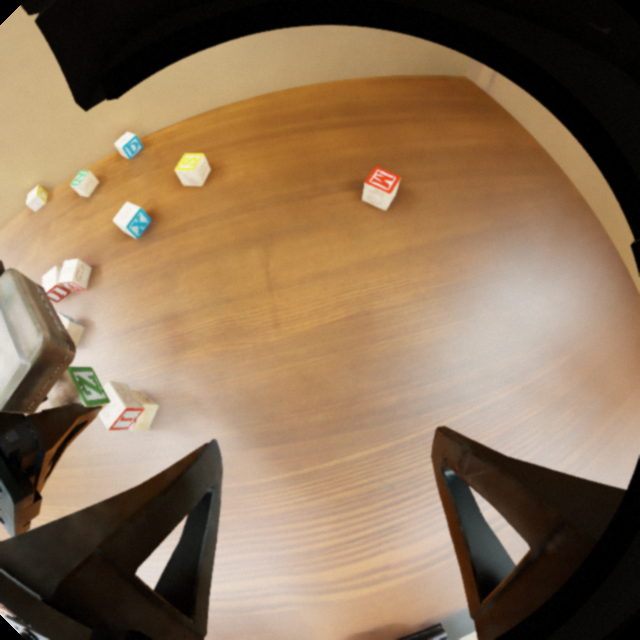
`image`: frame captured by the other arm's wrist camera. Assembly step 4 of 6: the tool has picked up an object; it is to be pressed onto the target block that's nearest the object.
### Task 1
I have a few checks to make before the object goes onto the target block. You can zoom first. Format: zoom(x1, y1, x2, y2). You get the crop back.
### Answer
zoom(20, 310, 160, 450)
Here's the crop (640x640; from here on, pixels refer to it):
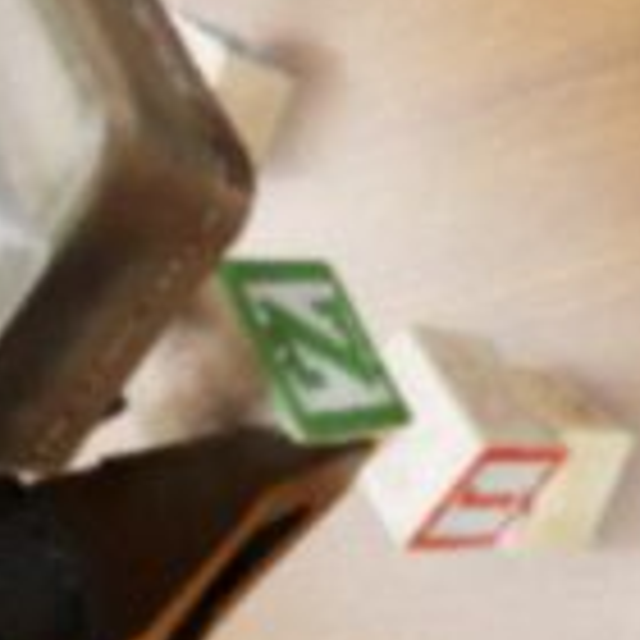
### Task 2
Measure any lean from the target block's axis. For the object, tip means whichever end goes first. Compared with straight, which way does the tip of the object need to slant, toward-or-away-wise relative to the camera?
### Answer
Toward the camera
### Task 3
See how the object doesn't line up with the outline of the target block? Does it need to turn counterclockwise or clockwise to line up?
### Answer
counterclockwise
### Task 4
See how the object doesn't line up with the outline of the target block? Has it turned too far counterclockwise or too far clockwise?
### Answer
clockwise
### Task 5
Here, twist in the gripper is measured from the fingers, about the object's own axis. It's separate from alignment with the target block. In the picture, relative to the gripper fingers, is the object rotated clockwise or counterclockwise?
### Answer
It's rotated clockwise.
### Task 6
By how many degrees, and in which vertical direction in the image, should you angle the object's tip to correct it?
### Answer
7° down
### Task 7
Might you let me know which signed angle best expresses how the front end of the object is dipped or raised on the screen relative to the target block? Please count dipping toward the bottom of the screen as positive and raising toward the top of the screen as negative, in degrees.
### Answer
-7°
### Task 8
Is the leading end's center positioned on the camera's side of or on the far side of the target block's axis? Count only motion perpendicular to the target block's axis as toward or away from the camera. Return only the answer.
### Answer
camera's side
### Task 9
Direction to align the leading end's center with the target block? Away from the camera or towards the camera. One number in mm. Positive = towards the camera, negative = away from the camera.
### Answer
-8
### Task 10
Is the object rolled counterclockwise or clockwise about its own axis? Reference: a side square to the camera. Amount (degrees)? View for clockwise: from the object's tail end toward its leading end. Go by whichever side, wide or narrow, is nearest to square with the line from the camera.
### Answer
counterclockwise, 27°
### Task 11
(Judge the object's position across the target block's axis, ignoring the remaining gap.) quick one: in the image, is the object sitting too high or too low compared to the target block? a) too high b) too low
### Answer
a
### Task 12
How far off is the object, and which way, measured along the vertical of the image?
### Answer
7 mm toward the top
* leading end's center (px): (317, 389)
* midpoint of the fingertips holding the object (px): (297, 379)
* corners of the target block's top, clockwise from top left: (403, 319), (486, 449), (401, 552), (322, 423)
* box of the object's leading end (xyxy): [228, 259, 417, 516]
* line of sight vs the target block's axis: 41°
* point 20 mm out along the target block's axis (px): (329, 431)
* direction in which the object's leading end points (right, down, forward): [-0.09, 0.15, 0.98]
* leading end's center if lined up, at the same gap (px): (284, 427)
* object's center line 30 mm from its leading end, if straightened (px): (187, 373)
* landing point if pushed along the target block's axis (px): (432, 401)
